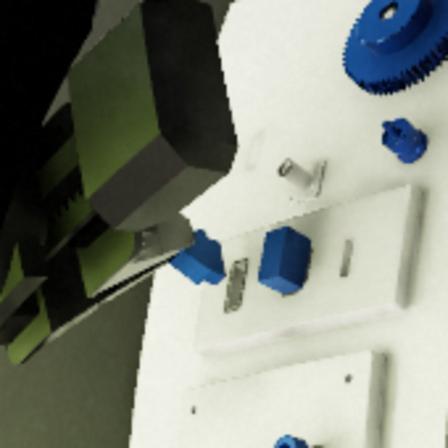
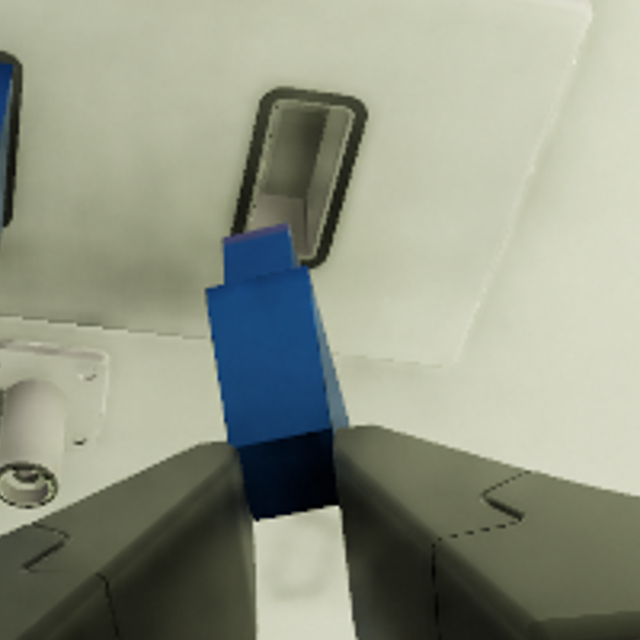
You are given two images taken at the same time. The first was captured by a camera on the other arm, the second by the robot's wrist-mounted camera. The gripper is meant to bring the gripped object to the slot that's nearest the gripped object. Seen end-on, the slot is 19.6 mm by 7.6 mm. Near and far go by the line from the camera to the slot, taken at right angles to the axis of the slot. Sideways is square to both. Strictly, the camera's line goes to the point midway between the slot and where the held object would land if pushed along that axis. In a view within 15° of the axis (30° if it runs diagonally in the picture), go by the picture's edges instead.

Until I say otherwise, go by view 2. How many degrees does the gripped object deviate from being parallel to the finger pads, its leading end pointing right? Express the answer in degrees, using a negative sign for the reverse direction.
-0.7

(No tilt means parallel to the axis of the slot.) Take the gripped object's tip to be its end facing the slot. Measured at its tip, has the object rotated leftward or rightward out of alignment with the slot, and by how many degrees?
Leftward, 1.8°

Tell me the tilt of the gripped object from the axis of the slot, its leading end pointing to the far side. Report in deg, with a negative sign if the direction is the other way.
3.9

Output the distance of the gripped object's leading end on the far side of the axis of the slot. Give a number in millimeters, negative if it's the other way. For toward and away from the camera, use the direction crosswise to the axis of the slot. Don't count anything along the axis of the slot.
4

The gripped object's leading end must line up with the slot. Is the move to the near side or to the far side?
Near side

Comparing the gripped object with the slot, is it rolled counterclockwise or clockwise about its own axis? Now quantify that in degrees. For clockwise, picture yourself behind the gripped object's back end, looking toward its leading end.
Counterclockwise, 23.8°

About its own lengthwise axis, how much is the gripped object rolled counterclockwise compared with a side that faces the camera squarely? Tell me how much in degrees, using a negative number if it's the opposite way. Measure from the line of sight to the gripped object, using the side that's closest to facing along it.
8.8

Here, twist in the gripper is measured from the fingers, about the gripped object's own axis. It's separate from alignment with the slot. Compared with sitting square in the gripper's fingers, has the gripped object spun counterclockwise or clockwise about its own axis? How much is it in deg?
Counterclockwise, 6.7°
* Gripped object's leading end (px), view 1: [218, 263]
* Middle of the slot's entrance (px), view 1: [236, 285]
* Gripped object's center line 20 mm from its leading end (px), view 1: [184, 251]
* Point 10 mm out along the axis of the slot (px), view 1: [220, 278]
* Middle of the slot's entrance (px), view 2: [295, 183]
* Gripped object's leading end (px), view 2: [275, 300]
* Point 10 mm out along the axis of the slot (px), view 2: [298, 242]
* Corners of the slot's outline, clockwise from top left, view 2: [278, 102], [350, 112], [310, 258], [244, 249]
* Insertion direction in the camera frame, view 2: [0.03, -0.72, 0.69]
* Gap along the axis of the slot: 14 mm
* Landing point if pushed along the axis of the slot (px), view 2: [272, 214]
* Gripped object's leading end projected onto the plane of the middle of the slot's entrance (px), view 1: [240, 274]

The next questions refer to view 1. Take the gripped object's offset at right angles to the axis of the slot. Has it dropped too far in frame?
No
